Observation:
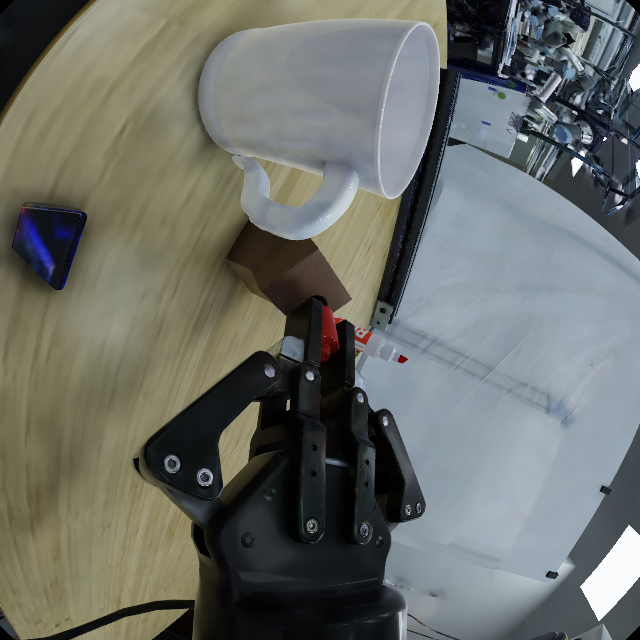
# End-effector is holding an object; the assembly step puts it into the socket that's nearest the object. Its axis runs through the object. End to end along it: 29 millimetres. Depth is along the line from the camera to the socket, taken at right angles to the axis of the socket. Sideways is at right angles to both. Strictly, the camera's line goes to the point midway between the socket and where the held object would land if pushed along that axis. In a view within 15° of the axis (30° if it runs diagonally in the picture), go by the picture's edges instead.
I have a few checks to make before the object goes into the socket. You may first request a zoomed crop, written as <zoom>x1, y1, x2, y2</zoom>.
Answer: <zoom>270, 260, 380, 370</zoom>
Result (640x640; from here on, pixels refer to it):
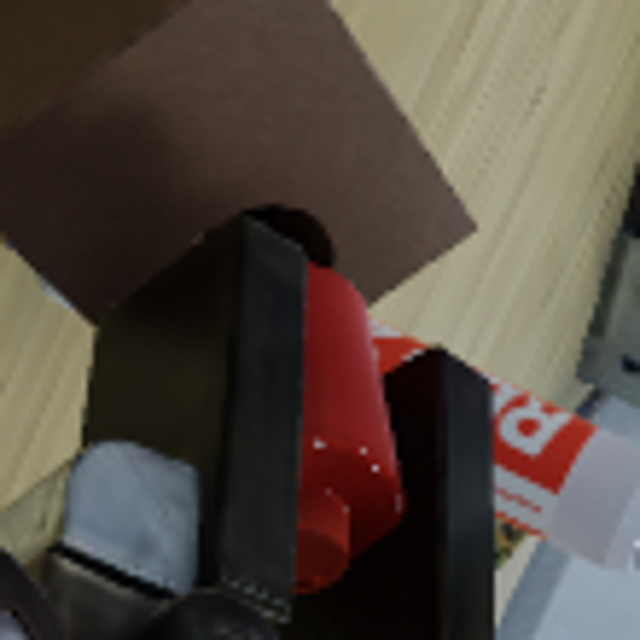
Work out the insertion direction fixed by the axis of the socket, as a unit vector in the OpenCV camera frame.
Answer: [-0.39, -0.65, 0.66]
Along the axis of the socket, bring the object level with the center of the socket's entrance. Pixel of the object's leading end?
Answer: (249, 260)
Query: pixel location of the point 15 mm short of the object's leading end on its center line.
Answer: (291, 441)
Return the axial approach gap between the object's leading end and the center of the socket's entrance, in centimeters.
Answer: 0.91
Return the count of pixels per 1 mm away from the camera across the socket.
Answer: 7.1
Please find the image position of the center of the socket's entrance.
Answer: (251, 280)
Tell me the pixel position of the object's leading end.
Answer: (285, 321)
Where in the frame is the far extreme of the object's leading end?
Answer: (314, 375)
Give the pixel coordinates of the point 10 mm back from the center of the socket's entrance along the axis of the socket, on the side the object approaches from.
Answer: (290, 347)
